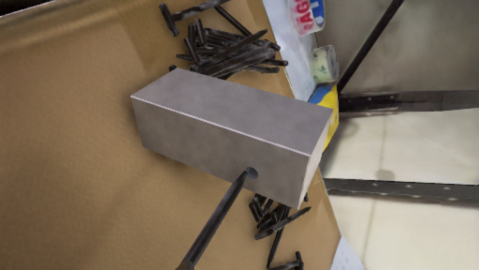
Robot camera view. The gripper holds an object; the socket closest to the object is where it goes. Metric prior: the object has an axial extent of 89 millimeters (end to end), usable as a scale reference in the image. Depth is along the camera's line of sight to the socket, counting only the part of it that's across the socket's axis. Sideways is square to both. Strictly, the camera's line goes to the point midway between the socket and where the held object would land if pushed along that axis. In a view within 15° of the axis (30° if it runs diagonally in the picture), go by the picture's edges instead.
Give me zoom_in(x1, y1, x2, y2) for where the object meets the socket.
zoom_in(200, 140, 300, 240)
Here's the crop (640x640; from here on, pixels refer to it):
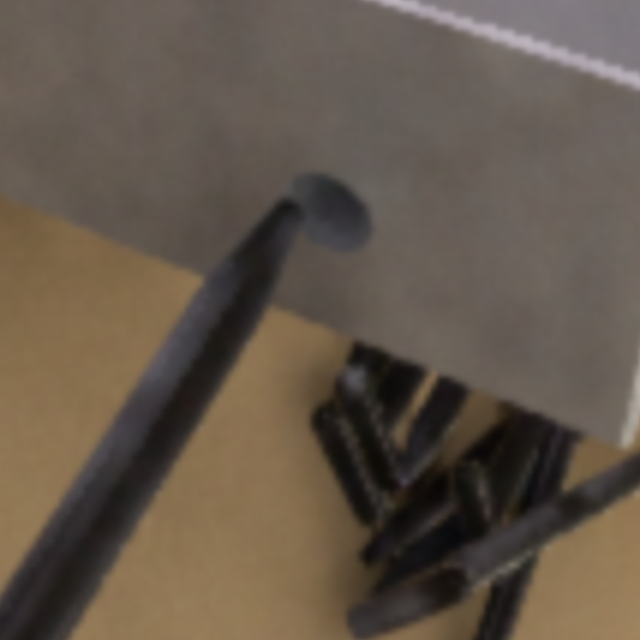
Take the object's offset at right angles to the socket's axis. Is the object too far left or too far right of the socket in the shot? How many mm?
Left, 2.3 mm
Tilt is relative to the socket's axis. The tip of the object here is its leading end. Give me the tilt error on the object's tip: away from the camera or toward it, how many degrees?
Toward the camera, 11°
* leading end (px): [293, 203]
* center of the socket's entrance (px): [327, 213]
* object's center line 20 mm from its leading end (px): [144, 442]
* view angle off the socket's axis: 50°
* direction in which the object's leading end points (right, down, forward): [0.48, -0.67, 0.57]
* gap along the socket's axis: 1.3 mm
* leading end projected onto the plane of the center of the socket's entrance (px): [302, 191]
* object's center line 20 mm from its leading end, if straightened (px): [146, 410]
